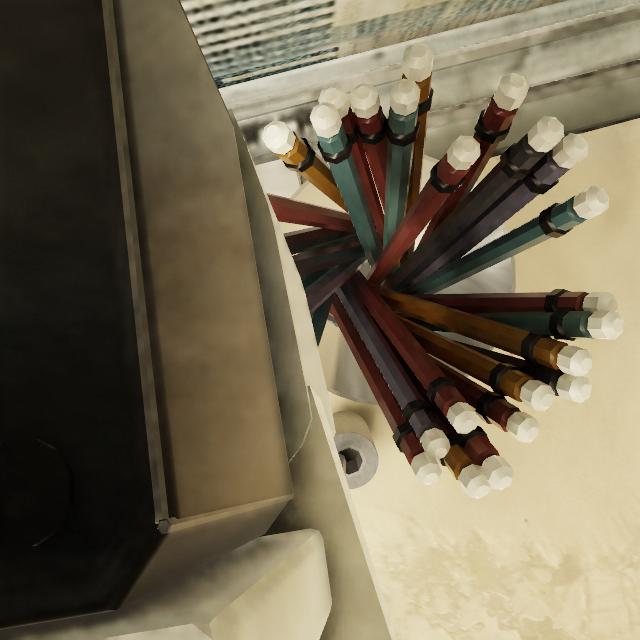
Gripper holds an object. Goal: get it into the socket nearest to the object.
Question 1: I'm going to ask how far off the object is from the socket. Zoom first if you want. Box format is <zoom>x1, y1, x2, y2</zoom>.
<zoom>300, 410, 400, 510</zoom>
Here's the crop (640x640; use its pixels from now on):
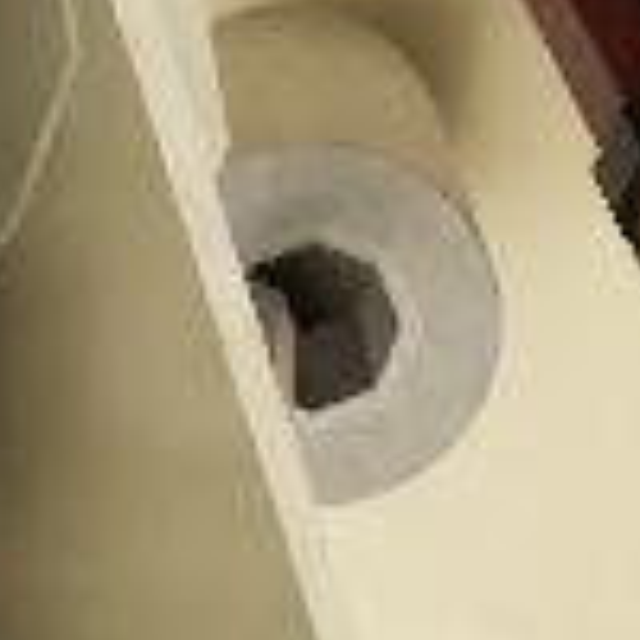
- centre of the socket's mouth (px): (313, 327)
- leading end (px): (244, 325)
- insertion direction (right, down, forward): [-0.02, -0.10, 0.99]
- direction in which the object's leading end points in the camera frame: [0.06, -0.03, 1.00]
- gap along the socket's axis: 1 mm
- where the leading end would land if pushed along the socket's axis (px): (243, 319)
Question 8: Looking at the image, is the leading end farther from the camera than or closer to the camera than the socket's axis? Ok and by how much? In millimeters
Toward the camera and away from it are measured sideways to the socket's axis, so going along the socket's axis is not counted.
closer, 2 mm
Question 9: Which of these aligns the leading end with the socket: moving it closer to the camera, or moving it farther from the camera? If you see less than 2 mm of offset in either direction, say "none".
none
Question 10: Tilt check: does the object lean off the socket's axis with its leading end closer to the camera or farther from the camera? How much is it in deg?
Unclear from this view: somewhere between 29.0 degrees closer and 20.0 degrees farther. I'd look again from closer, or from another side.
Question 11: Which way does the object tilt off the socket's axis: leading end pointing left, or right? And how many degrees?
Hard to tell from this view: probably between 16.0 degrees left and 33.0 degrees right. A closer look or another angle would help.
